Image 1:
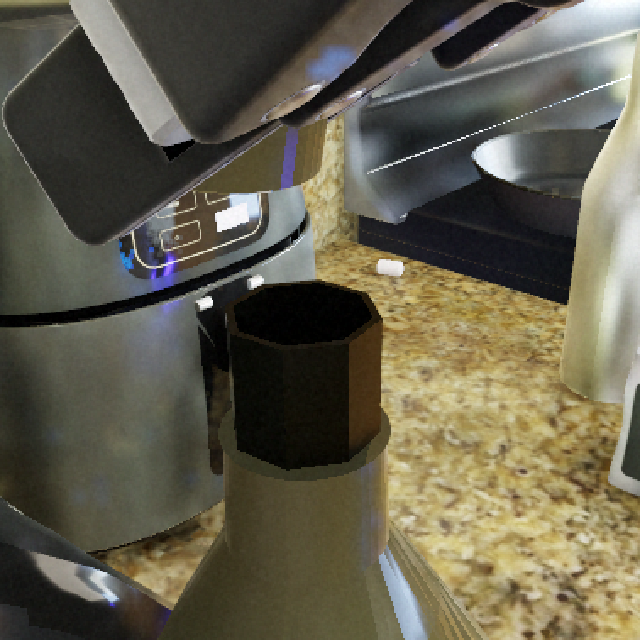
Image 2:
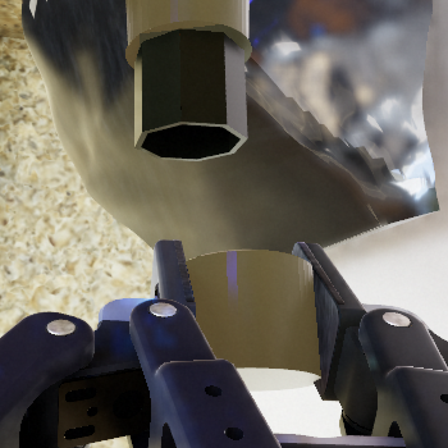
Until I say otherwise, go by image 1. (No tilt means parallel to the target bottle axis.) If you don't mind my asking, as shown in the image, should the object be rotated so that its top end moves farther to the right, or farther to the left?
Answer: Its top end should move 8° farther to the left.

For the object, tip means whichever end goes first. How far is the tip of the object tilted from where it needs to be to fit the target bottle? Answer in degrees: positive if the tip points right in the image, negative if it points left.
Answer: -8°

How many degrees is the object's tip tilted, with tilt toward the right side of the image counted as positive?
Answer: -8°

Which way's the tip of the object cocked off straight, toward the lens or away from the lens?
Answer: Away

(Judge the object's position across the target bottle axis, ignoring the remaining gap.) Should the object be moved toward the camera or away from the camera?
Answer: away from the camera

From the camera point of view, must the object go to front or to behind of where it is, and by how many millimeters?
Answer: To behind, 7 mm

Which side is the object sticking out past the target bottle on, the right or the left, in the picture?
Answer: left
